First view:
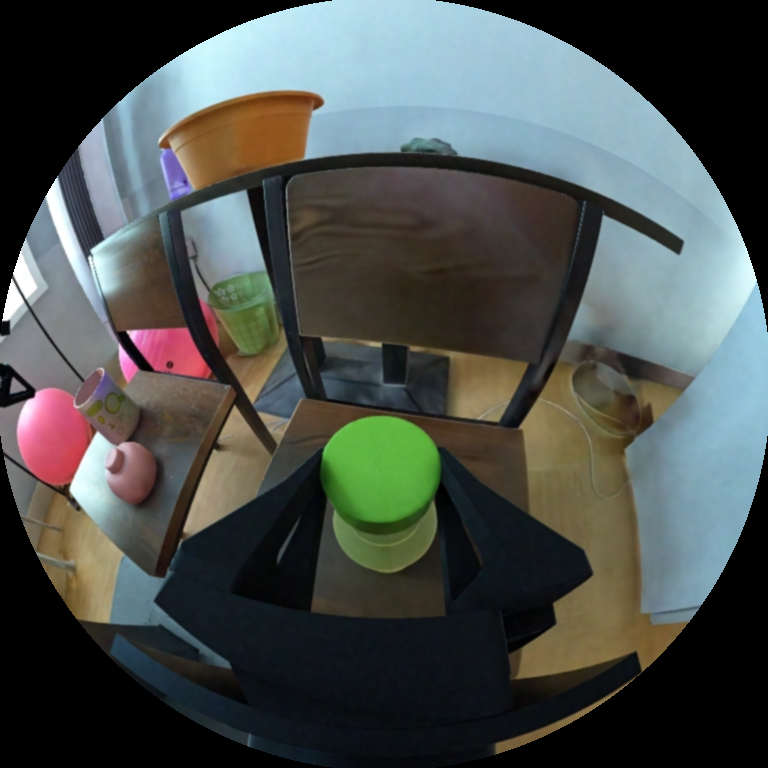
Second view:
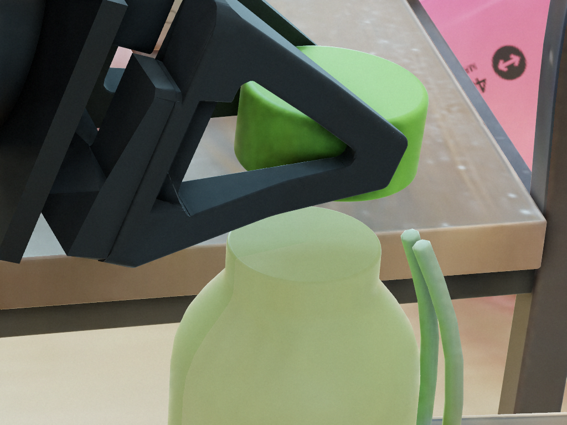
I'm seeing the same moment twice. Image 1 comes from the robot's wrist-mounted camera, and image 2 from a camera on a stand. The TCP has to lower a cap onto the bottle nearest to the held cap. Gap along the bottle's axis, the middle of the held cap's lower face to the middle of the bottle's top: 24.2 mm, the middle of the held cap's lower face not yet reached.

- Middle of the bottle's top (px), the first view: (383, 506)
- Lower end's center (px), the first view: (381, 484)
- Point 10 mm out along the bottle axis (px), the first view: (383, 502)
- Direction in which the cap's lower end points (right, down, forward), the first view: [0.02, 0.70, 0.72]
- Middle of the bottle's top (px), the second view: (304, 242)
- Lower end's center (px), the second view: (325, 158)
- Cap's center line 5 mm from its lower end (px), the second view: (327, 141)
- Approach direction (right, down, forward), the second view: [-0.05, 0.87, 0.49]
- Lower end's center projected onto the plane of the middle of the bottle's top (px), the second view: (319, 239)
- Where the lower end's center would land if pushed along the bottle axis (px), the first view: (382, 498)
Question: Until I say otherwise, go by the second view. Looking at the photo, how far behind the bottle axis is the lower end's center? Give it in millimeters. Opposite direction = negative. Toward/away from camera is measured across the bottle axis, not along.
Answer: 2
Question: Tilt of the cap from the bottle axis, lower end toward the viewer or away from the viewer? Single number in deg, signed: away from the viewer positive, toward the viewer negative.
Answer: -1
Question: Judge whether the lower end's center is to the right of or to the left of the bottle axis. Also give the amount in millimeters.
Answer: Right, 4 mm
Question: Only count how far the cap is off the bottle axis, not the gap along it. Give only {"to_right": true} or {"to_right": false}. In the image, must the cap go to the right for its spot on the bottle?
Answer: {"to_right": false}
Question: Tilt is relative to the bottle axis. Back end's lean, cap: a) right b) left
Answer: a
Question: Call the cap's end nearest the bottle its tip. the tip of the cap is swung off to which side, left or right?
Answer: left
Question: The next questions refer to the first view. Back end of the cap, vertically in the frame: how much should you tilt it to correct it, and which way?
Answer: 4°, down
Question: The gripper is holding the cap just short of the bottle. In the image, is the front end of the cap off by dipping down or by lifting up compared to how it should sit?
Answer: down
